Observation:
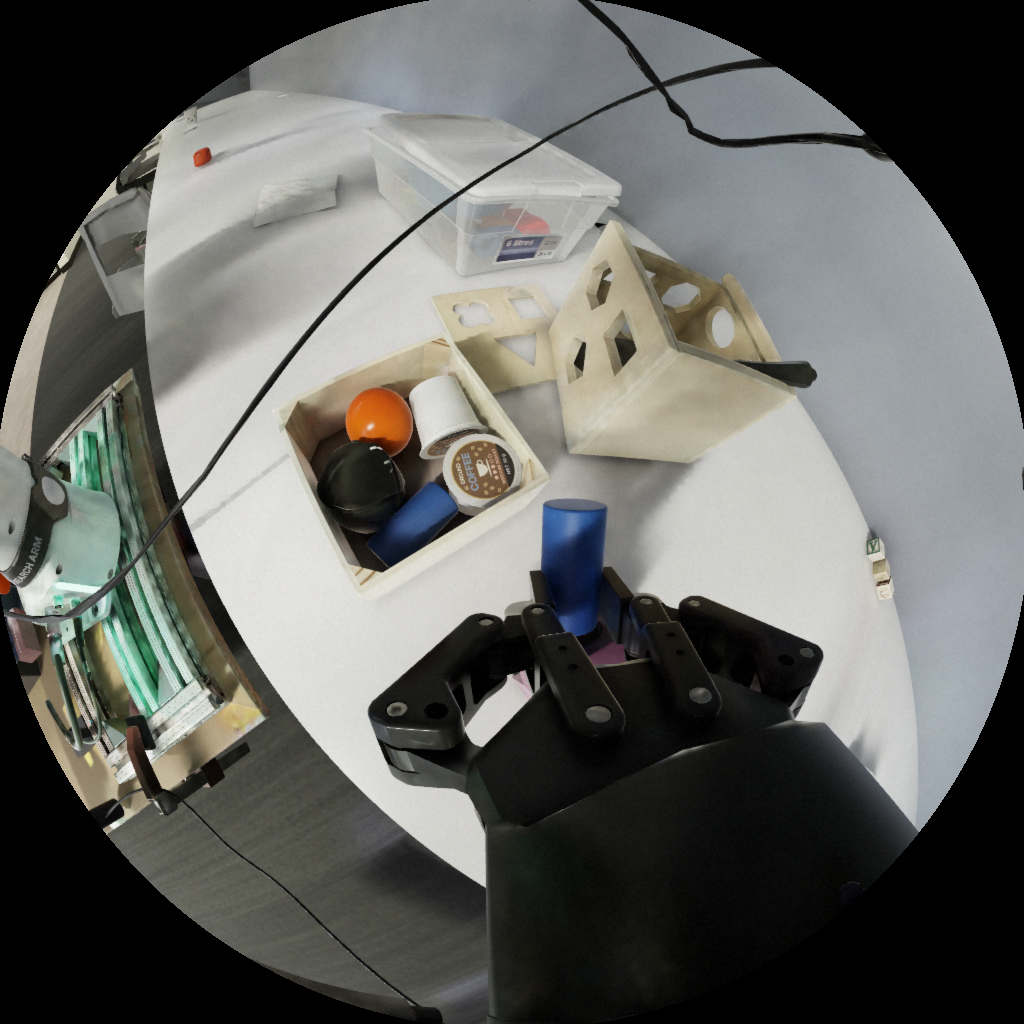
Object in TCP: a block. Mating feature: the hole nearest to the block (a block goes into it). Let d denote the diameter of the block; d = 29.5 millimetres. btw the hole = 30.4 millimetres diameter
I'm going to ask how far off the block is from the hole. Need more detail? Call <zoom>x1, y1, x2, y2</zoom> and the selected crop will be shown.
<zoom>440, 480, 660, 700</zoom>
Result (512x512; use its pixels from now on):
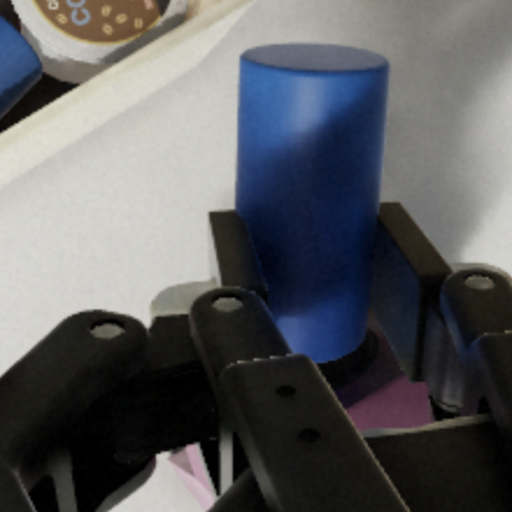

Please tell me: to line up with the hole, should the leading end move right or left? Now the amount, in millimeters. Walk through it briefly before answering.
Leading end at [297, 329], hole at [305, 356]
Gap along the axis ≈ 8.3 mm
Pushed straight in, it lands at [305, 361]
Its miss has a component of 1.1 px left
Scale that way ≈ 4.53 px/mm
Offset = 1.1 / 4.53 = 0.2 mm
Answer: 0.2 mm right

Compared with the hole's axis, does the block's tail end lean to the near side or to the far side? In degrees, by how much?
1° to the near side

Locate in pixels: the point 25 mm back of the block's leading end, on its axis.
[305, 224]

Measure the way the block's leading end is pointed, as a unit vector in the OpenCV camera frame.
[-0.01, 0.98, 0.22]

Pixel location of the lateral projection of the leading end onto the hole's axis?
[298, 325]

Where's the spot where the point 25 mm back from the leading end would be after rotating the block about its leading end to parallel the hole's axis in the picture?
[273, 226]

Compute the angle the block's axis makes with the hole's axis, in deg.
15
